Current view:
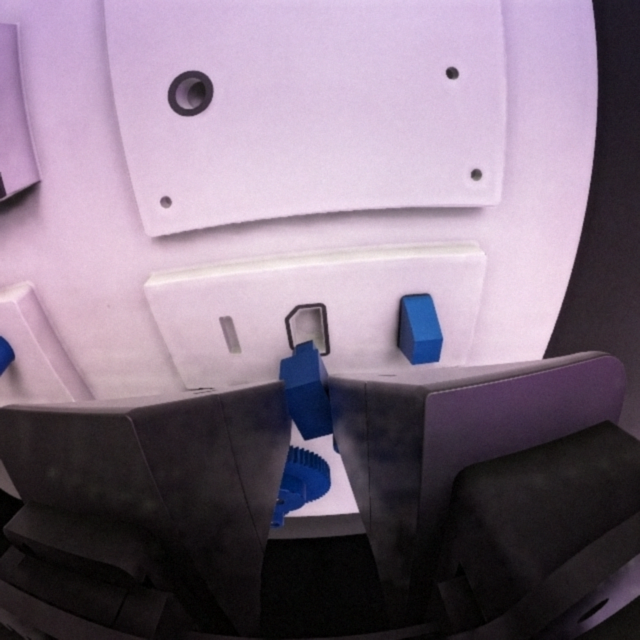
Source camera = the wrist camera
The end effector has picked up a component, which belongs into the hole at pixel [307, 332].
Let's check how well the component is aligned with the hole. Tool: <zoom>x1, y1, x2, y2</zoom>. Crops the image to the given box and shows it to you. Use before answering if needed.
<zoom>180, 280, 390, 490</zoom>
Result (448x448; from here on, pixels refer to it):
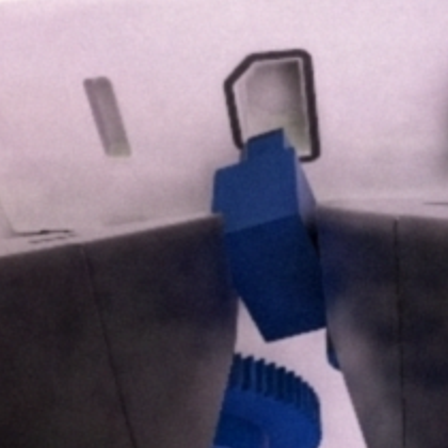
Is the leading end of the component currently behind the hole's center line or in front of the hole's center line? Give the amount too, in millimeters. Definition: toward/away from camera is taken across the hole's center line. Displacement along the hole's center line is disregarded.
behind, 10 mm
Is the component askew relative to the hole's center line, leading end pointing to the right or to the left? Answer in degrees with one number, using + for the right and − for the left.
-1
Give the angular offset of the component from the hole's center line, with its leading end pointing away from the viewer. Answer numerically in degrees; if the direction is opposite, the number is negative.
8
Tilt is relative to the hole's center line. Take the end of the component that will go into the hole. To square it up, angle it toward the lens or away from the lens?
Toward the lens
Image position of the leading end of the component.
x=276, y=175
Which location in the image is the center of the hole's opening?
x=272, y=111
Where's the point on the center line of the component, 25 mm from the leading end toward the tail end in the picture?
x=280, y=278
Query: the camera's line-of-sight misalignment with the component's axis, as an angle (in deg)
34°
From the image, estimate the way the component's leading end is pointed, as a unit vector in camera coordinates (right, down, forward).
[-0.05, -0.45, 0.89]
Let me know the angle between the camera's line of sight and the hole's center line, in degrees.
37°
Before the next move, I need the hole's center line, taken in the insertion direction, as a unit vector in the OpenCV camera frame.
[-0.03, -0.57, 0.82]
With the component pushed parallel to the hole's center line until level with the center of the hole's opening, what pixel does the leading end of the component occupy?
x=276, y=158
